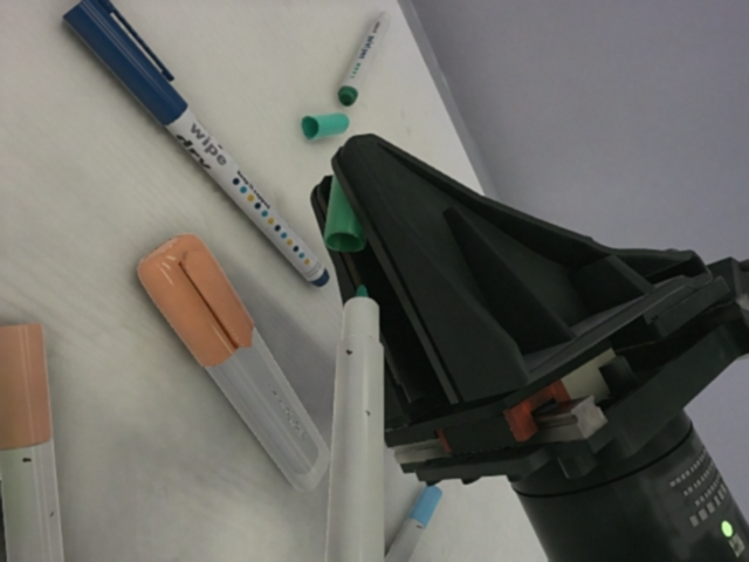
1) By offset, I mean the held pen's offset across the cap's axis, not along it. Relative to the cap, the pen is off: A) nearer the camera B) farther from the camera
B
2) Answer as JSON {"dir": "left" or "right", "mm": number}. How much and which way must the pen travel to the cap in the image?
{"dir": "left", "mm": 6}
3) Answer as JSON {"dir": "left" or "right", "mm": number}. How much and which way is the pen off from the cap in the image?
{"dir": "right", "mm": 6}
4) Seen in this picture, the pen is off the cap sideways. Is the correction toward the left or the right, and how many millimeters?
Toward the left, 6 mm
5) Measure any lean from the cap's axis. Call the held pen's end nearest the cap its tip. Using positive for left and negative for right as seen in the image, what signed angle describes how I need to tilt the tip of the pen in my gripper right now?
-3°
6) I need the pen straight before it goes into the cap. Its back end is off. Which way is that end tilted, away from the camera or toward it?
Toward the camera.
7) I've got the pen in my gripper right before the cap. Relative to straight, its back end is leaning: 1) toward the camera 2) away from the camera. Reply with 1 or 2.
1
